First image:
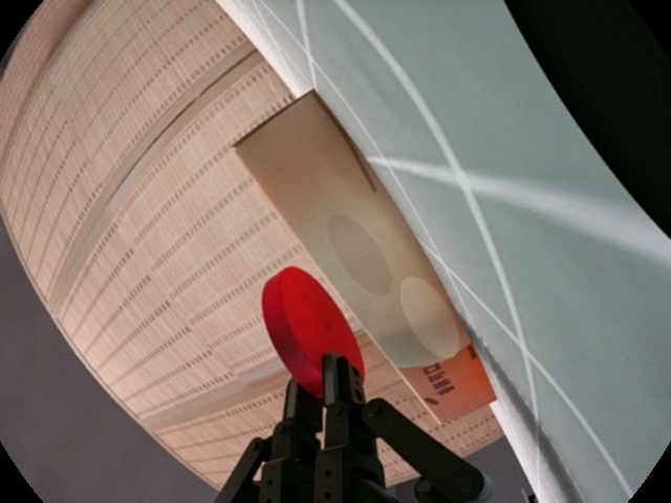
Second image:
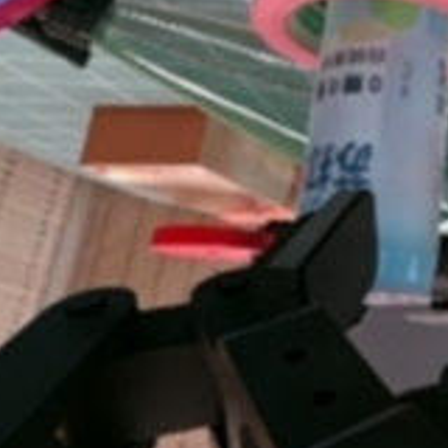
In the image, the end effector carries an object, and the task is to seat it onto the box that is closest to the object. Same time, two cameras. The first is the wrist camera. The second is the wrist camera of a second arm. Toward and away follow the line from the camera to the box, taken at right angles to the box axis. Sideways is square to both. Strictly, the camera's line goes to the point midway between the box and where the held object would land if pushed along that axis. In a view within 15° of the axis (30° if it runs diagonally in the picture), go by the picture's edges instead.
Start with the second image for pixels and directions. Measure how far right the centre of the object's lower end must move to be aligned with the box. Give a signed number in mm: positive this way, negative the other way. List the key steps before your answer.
Leading end at (218, 234), box at (215, 199)
Gap along the axis ≈ 29.1 mm
Pushed straight on, it lands at (225, 200)
Its miss has a component of 9.4 px right
Scale that way ≈ 1.28 px/mm
Offset = 9.4 / 1.28 = 7.3 mm
Answer: -7.3
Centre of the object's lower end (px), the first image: (327, 326)
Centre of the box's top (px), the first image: (360, 296)
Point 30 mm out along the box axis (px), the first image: (323, 318)
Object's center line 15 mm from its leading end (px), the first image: (309, 336)
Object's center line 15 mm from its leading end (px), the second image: (214, 252)
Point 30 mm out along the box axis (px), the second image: (208, 235)
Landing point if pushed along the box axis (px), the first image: (364, 305)

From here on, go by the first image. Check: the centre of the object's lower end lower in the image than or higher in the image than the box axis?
Lower

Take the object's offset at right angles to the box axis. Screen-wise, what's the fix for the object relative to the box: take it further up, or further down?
Take it further up on the screen.

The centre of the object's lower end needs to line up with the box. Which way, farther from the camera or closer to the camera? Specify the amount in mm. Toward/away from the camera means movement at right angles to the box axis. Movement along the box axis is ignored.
Can't tell exactly from this view: somewhere between 2.0 mm closer and 13.0 mm farther. A closer look or another angle would help.
